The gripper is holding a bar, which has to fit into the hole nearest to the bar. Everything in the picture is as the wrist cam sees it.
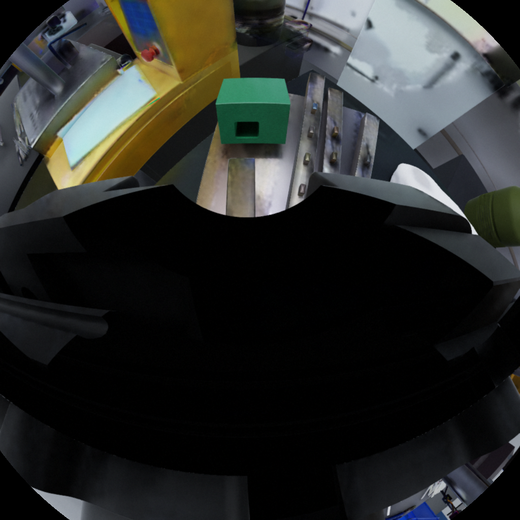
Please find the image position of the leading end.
[242, 163]

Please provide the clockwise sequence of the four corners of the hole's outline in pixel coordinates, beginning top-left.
[234, 121], [259, 121], [258, 138], [235, 138]

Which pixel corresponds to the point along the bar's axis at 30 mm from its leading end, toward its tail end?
[241, 201]

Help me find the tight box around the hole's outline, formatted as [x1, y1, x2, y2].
[234, 121, 259, 138]

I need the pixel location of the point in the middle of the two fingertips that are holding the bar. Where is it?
[239, 305]

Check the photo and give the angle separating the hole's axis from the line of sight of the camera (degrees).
35°

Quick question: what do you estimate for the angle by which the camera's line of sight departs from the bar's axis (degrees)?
55°

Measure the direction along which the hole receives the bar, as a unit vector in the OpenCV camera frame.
[0.00, -0.93, 0.37]

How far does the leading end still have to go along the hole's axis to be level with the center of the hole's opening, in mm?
35 mm

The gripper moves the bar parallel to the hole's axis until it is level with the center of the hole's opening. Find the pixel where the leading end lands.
[244, 135]

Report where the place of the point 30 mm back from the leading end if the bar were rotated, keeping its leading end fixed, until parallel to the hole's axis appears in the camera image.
[240, 196]

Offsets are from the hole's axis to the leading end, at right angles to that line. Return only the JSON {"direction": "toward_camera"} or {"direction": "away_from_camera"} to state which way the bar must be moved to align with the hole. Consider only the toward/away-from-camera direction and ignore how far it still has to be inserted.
{"direction": "toward_camera"}

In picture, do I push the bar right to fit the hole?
Yes

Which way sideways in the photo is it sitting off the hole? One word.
left

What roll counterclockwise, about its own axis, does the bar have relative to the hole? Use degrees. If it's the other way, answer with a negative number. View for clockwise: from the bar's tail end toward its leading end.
0

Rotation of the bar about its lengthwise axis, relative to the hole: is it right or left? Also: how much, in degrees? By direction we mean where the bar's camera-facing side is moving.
0°

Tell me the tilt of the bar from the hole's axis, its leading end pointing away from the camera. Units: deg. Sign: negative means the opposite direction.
-11

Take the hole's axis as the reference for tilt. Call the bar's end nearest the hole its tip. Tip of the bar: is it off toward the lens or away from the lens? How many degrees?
Toward the lens, 11°
